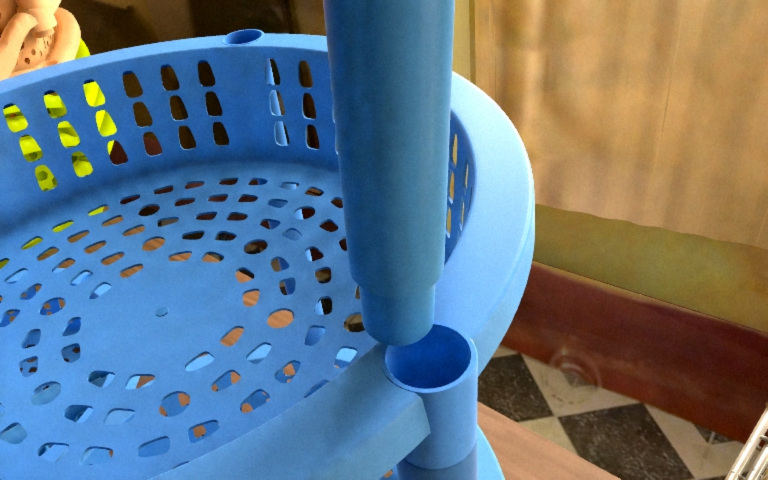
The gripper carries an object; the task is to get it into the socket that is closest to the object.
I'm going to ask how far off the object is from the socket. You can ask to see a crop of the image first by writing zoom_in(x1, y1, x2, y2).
zoom_in(240, 110, 580, 450)
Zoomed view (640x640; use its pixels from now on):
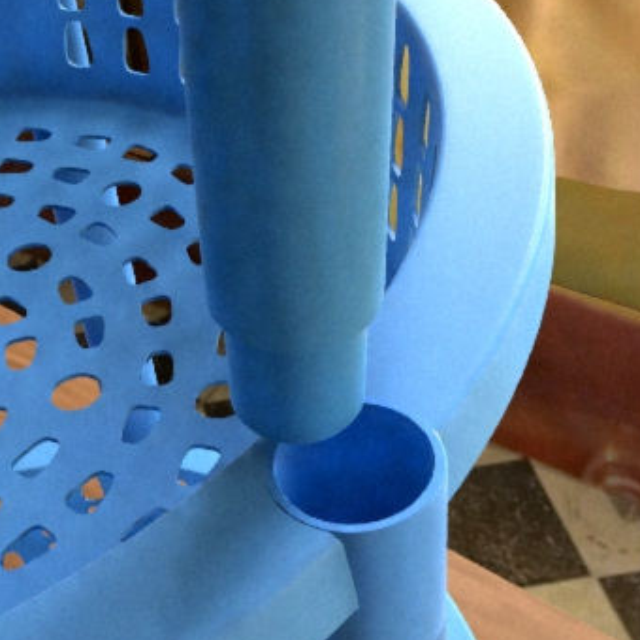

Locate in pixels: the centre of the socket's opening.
(353, 460)

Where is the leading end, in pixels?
(297, 394)

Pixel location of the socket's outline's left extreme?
(274, 468)

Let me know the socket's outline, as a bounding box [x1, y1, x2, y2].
[275, 404, 432, 522]

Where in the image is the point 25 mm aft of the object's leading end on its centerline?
(293, 247)

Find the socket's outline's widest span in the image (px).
157 px

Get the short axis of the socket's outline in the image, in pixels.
117 px

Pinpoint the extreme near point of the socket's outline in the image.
(361, 522)

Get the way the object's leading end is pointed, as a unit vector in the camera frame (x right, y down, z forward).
[0.03, 0.75, 0.66]

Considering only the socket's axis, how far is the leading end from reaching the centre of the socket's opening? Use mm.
3.2 mm

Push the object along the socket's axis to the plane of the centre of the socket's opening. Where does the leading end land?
(299, 412)

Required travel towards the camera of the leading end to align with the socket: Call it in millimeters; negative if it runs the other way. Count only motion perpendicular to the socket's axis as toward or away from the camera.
9.2

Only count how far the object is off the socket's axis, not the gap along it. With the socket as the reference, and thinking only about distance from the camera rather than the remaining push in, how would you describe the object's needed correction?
Closer to the camera

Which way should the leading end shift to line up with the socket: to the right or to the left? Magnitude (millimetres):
right, 6.1 mm

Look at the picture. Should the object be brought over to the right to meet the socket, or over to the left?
right

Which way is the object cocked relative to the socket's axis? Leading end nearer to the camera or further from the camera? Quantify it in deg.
further, 4°

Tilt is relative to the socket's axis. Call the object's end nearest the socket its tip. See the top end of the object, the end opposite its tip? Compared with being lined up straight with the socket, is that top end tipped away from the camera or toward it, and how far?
Toward the camera, 4 degrees.

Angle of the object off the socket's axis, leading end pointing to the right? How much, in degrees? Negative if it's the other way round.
-4

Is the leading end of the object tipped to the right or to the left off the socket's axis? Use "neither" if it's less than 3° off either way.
left

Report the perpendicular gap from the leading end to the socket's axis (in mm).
11.1 mm
